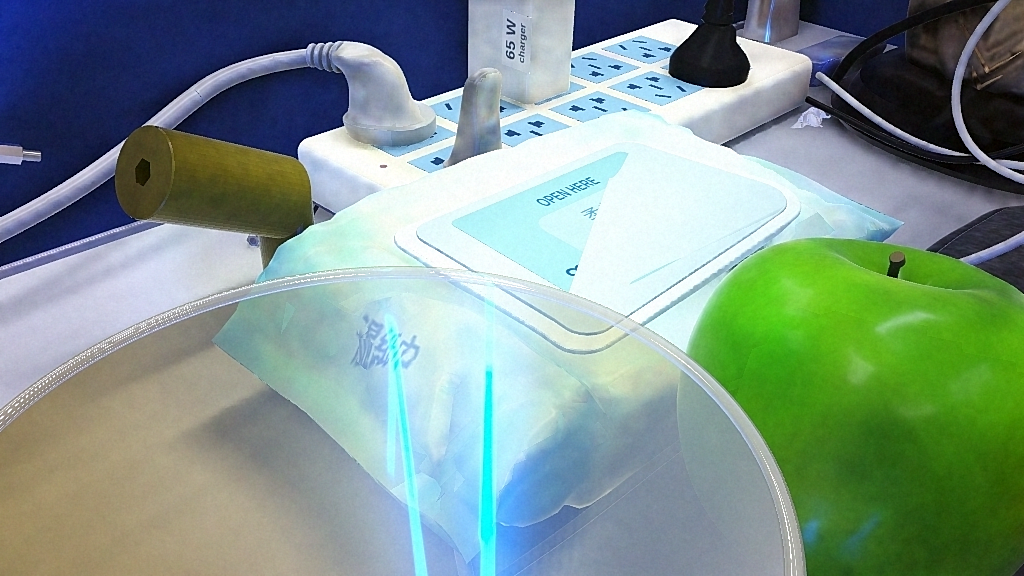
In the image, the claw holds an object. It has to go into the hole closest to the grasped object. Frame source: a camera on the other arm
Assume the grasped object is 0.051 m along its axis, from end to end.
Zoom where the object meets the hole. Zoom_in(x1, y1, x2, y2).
zoom_in(0, 20, 260, 280)
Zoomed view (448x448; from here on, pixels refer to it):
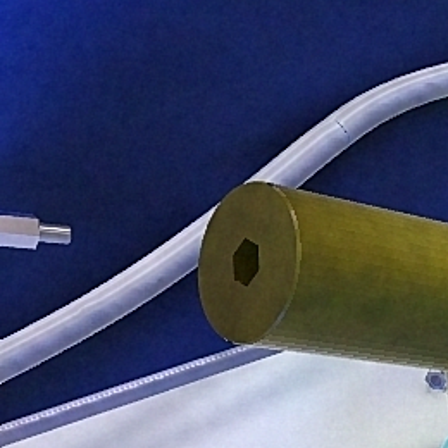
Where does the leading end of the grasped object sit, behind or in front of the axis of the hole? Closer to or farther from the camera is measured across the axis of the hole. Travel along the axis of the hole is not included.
in front
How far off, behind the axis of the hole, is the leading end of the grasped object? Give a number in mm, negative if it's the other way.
-4.6
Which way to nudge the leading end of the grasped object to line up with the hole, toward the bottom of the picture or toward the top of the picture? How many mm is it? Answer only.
0.6 mm up
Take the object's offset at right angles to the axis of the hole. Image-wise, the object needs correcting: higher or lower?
Higher
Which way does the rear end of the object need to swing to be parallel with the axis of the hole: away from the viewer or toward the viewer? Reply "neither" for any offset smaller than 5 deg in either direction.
toward
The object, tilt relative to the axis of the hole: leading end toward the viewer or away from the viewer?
toward
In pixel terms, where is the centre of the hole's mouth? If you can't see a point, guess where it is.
(246, 262)
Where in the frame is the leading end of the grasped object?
(68, 234)
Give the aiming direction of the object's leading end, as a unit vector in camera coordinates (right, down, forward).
[0.70, 0.00, 0.72]
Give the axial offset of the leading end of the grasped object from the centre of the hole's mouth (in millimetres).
34.3
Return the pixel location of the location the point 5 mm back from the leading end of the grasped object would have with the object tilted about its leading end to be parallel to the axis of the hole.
(37, 229)
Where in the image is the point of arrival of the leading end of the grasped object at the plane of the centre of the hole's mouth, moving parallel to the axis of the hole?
(260, 268)
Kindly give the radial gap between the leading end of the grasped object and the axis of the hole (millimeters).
4.6
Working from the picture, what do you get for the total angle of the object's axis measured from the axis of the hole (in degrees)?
11
